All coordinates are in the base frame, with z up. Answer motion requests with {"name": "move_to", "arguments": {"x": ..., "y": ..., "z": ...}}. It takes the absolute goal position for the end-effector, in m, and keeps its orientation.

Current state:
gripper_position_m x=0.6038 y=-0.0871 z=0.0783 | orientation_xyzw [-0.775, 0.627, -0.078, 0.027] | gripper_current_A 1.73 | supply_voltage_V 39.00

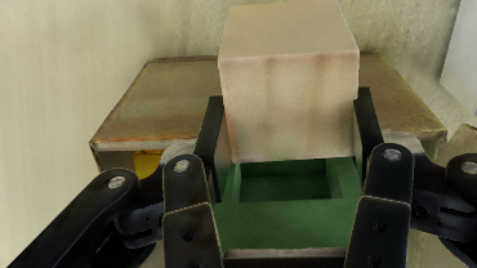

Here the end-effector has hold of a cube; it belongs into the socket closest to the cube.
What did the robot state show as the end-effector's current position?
x=0.6038 y=-0.0871 z=0.0783

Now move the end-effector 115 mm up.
{"name": "move_to", "arguments": {"x": 0.6038, "y": -0.0871, "z": 0.1933}}
